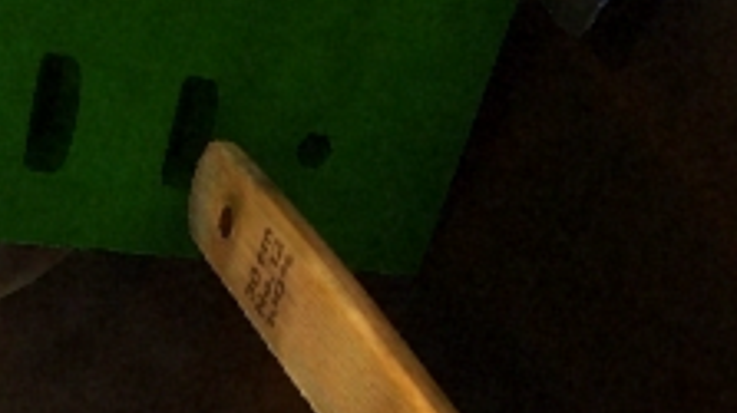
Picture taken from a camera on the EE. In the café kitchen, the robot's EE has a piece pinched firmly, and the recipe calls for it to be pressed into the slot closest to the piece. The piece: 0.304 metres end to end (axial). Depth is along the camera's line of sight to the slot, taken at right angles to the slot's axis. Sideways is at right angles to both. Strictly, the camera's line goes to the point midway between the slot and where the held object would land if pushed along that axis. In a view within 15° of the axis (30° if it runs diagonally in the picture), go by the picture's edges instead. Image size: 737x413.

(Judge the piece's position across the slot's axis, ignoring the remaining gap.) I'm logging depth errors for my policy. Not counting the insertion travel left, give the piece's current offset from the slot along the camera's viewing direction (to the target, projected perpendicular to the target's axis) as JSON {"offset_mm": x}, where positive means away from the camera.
{"offset_mm": 8.0}
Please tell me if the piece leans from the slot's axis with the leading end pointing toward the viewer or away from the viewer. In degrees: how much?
1° away
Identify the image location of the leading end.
[207, 181]
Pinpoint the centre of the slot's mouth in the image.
[191, 134]
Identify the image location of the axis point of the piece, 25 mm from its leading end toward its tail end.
[250, 236]
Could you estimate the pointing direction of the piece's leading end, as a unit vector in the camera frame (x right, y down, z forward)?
[-0.41, -0.59, 0.70]
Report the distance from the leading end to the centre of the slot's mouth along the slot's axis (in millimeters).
5.1
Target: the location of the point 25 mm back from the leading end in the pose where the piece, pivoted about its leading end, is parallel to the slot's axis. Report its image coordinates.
[249, 238]
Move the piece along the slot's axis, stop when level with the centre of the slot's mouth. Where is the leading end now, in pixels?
[199, 170]
